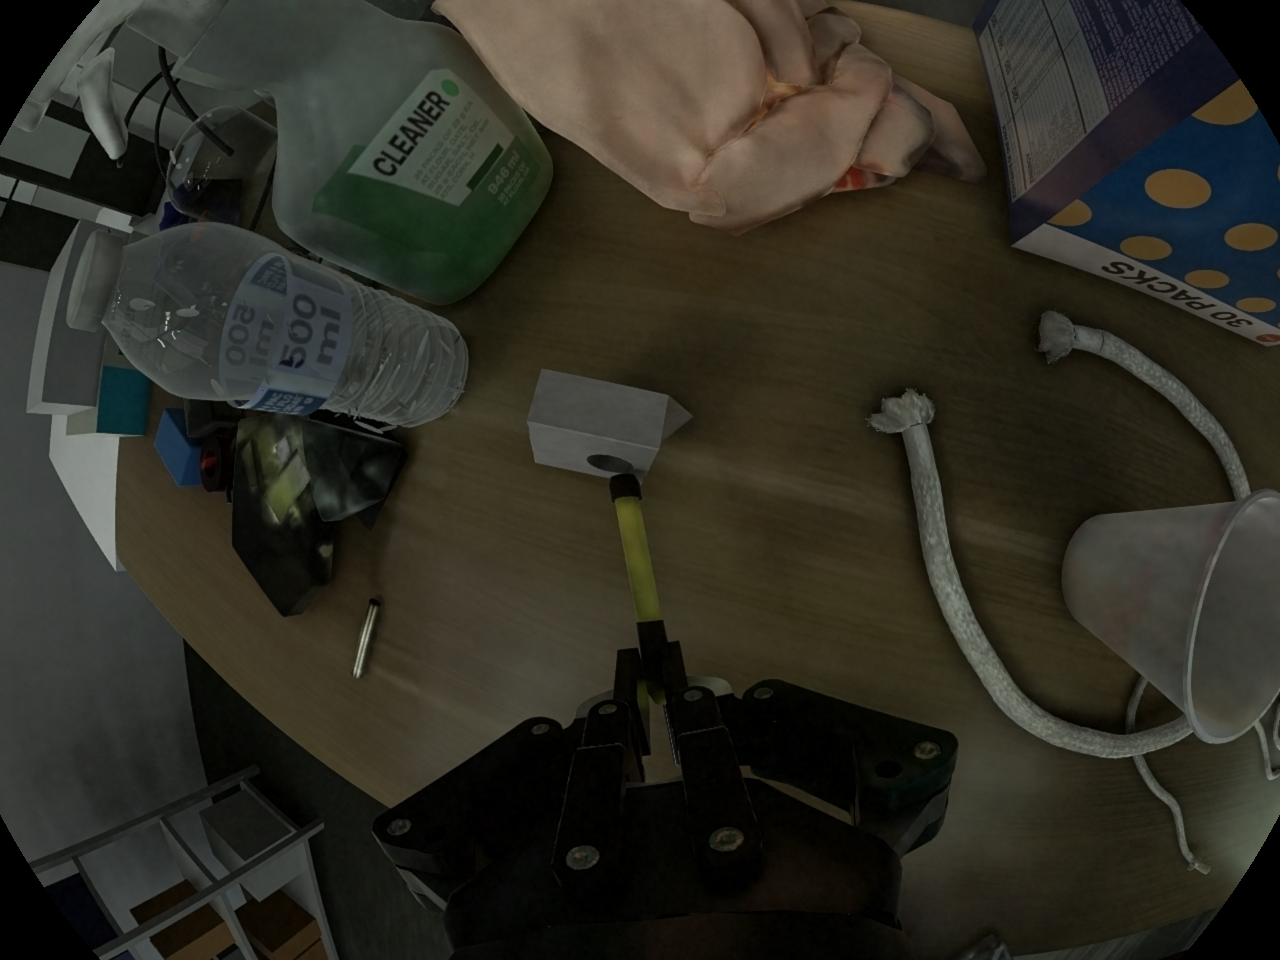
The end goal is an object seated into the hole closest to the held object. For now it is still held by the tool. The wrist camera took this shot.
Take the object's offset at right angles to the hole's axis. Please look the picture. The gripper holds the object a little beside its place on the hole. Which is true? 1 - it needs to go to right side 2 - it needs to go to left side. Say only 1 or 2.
2
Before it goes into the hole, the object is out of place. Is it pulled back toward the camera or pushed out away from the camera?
Pushed out
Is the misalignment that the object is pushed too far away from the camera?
Yes
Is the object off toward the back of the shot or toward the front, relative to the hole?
Toward the back
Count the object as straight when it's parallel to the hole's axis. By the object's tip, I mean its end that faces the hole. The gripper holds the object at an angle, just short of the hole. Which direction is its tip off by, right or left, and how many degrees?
Left, 16 degrees
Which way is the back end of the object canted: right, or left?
It's canted right.
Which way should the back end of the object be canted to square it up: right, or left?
It should be canted left.
